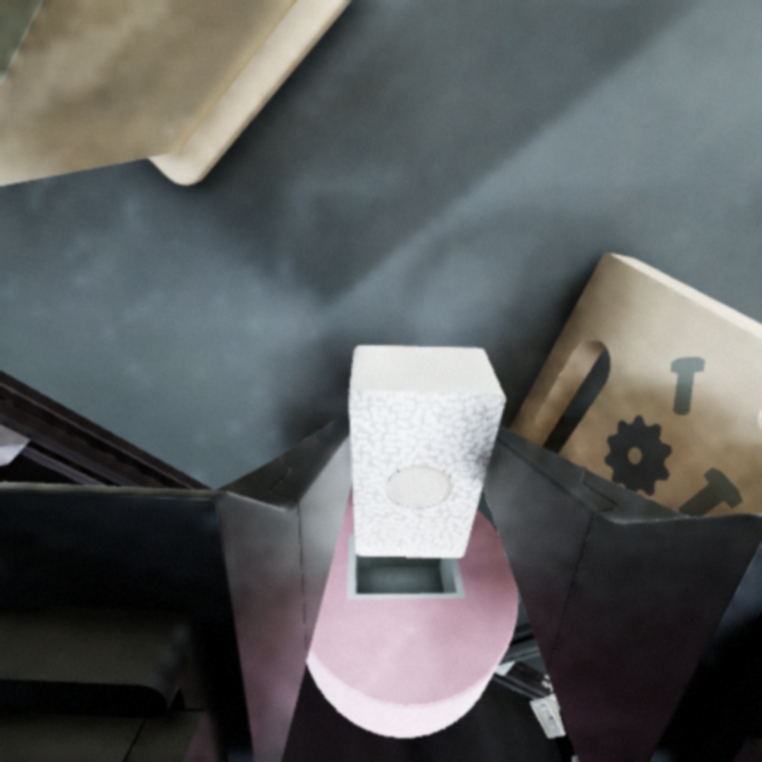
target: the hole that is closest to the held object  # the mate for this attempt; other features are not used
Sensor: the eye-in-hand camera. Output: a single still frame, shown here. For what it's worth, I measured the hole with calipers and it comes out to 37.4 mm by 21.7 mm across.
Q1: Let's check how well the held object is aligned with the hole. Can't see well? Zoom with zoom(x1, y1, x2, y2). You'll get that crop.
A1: zoom(200, 250, 580, 630)
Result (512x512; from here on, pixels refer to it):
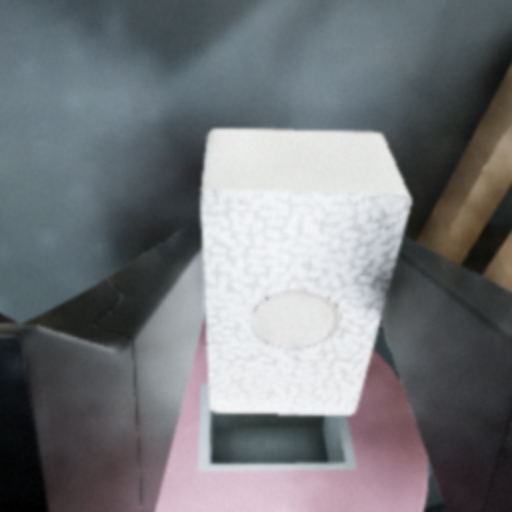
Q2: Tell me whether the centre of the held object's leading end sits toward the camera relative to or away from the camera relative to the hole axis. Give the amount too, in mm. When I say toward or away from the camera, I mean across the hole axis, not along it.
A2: away, 2 mm
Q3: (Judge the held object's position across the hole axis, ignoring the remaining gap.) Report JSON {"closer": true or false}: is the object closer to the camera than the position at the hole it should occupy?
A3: {"closer": false}
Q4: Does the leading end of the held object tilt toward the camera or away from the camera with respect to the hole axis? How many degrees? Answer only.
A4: toward, 0.1°
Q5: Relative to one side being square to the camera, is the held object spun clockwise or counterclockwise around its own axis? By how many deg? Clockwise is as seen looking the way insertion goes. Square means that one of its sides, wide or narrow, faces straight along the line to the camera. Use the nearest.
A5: counterclockwise, 7.9°
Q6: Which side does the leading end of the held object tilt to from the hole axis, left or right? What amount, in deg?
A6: right, 0.3°
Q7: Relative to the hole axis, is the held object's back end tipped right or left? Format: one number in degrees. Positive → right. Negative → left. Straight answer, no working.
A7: -0.3
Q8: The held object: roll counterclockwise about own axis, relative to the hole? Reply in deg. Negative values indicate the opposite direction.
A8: -2.2
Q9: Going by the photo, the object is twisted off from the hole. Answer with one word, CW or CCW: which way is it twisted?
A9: CW
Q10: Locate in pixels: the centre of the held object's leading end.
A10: (279, 376)
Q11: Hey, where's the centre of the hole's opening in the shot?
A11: (274, 423)
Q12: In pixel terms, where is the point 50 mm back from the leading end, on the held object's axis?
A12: (294, 237)
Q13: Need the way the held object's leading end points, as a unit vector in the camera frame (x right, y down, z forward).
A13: [-0.02, 0.81, 0.58]
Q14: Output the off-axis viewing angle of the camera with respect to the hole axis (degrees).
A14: 28.2°
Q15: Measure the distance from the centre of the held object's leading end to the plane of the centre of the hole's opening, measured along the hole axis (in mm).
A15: 20 mm
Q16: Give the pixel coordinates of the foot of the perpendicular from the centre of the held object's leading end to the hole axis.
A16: (278, 384)
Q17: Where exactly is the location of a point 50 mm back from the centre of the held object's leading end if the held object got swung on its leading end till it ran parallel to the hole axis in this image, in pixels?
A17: (295, 237)
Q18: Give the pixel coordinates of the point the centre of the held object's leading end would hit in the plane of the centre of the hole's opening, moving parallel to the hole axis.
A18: (275, 415)
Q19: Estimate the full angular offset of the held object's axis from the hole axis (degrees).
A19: 0.3°
